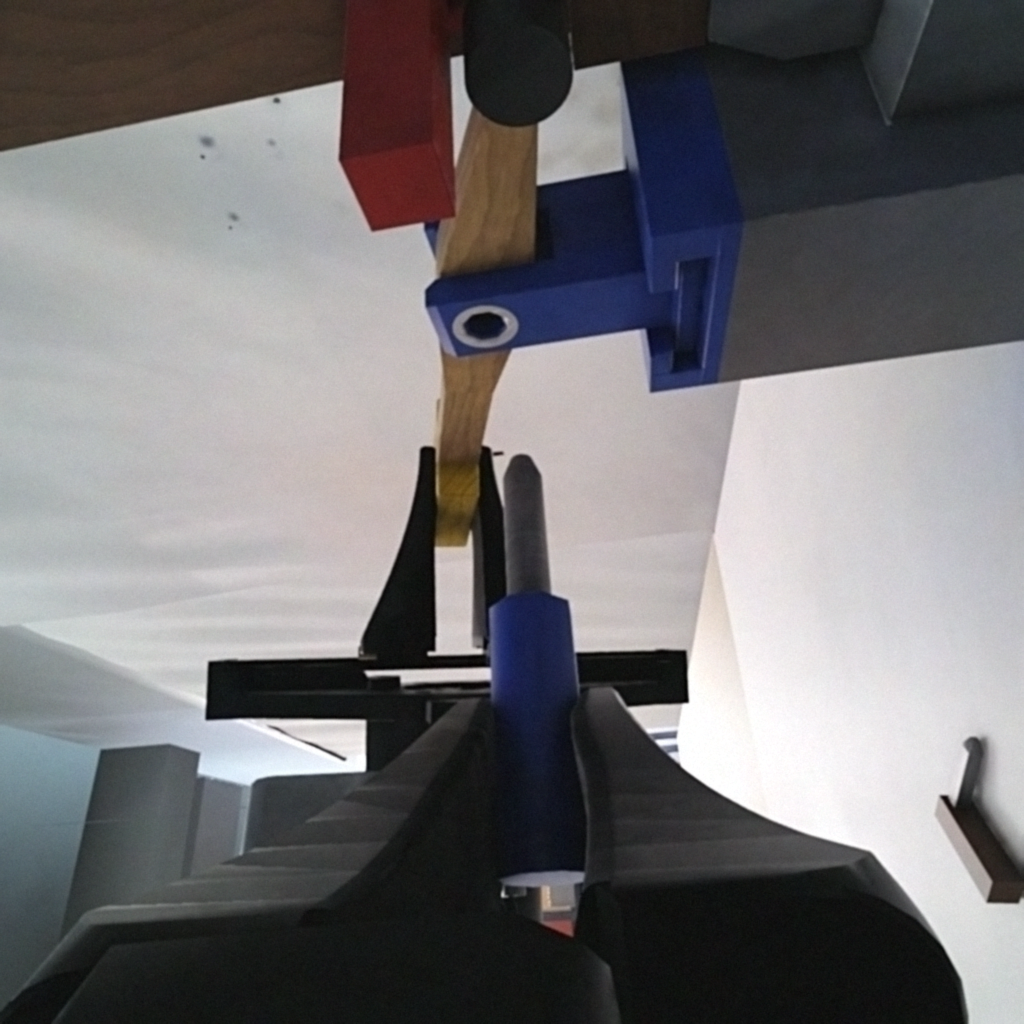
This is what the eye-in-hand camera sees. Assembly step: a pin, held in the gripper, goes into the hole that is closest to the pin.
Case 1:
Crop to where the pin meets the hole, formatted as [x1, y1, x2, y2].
[330, 270, 720, 660]
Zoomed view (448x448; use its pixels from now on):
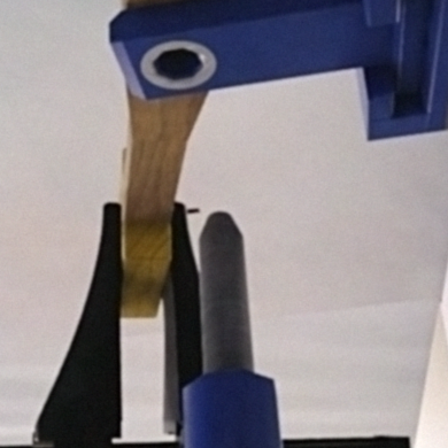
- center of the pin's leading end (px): [219, 217]
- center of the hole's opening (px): [178, 65]
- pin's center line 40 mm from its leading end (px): [232, 425]
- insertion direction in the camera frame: [-0.07, -0.92, 0.40]
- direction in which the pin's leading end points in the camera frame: [-0.04, -0.82, 0.57]
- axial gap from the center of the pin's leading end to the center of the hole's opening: 37 mm
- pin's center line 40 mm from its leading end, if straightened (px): [239, 441]
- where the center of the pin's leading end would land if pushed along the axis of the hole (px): [205, 51]
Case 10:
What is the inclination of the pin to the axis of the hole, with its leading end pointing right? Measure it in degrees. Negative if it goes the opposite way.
1
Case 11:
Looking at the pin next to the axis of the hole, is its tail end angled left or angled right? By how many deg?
left, 1 degree
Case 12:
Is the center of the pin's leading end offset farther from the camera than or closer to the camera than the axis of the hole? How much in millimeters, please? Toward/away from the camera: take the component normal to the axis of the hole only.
closer, 4 mm
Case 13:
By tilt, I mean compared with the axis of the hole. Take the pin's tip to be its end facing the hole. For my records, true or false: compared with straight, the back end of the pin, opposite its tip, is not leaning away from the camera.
True
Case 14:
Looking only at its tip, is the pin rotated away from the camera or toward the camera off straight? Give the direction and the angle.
Away from the camera, 11°
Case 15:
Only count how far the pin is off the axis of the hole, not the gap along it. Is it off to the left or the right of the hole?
right
